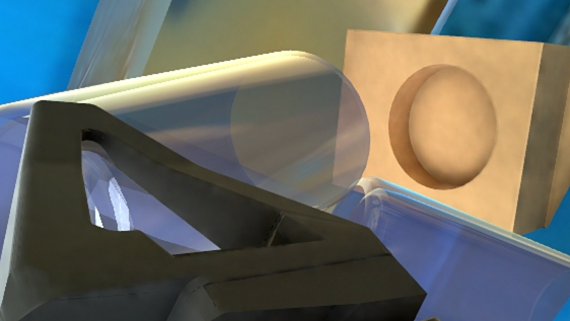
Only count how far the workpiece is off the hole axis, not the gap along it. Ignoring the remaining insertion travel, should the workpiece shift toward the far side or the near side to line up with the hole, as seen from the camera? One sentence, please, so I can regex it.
It should shift toward the far side.
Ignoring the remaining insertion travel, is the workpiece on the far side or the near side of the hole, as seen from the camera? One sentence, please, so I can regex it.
It is on the near side.
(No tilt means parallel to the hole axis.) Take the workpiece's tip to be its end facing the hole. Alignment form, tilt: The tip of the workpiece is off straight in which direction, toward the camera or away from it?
The tip is off straight by 16° away from the camera.
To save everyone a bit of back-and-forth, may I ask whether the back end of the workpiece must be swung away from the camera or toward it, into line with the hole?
Away
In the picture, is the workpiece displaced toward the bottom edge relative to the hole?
No
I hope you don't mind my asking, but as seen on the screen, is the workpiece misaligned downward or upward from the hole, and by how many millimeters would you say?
Upward, 2 mm
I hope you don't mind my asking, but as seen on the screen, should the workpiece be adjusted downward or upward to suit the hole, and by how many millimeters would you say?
Downward, 2 mm
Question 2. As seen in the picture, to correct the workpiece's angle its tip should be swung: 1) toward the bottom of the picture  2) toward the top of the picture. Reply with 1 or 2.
1
